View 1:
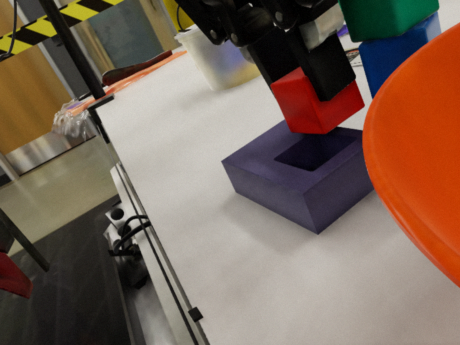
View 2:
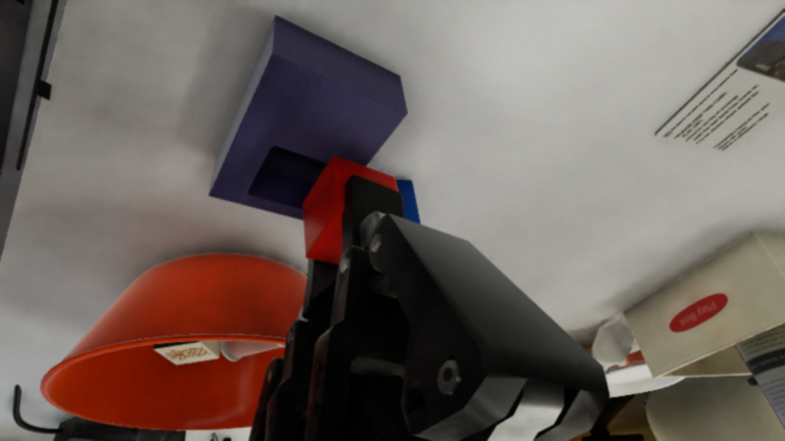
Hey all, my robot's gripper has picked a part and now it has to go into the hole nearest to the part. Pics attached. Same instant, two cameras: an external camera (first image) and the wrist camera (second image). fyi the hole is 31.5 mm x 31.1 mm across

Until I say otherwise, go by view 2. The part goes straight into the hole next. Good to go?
Not yet. Tilt the part's back end 3 deg to the left and 6 deg further from the camera, pivoting on its leading end. Move the part 21.7 mm to the left. Then slide it straight in.
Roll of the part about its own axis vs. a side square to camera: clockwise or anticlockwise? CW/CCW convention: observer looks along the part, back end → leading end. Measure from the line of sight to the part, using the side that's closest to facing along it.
Clockwise
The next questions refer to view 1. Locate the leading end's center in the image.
(326, 120)
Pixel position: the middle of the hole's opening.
(313, 149)
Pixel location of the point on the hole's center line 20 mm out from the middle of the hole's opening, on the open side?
(301, 113)
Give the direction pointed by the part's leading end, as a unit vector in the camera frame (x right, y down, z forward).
[0.44, 0.84, 0.33]
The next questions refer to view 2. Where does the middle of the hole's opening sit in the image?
(295, 182)
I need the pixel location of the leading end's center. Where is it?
(348, 190)
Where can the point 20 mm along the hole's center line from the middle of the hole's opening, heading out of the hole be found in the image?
(294, 220)
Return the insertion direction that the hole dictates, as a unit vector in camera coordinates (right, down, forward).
[-0.11, -0.80, 0.59]
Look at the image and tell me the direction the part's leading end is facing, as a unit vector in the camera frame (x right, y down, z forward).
[-0.17, -0.74, 0.66]
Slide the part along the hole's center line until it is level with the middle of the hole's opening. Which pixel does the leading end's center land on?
(347, 182)
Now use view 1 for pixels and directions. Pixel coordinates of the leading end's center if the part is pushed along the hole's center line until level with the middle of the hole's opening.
(329, 127)
